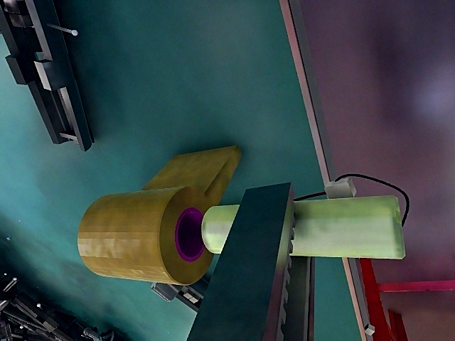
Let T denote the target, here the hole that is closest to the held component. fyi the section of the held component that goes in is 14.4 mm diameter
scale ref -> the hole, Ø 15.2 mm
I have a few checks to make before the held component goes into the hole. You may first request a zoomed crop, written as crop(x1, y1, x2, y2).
crop(100, 61, 380, 341)
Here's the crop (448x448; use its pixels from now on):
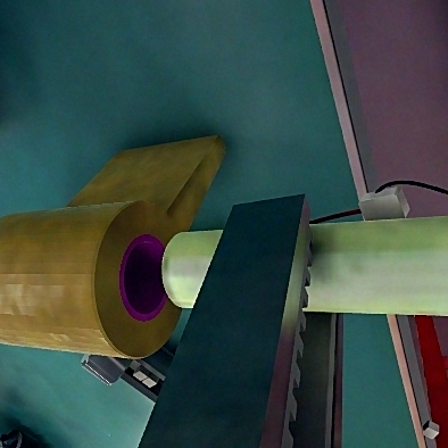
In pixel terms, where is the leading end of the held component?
(179, 269)
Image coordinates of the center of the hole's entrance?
(147, 276)
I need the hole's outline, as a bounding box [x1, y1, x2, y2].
[124, 241, 167, 314]
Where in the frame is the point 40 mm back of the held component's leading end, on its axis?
(395, 265)
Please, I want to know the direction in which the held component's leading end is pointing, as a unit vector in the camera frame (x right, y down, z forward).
[-0.87, 0.11, 0.48]
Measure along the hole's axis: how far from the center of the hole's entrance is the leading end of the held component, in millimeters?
10.1 mm
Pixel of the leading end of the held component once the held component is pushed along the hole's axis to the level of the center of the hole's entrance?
(138, 269)
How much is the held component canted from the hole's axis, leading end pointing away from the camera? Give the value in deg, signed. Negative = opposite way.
0
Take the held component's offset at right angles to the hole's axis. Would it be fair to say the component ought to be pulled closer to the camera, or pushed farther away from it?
pushed
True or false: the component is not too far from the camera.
True
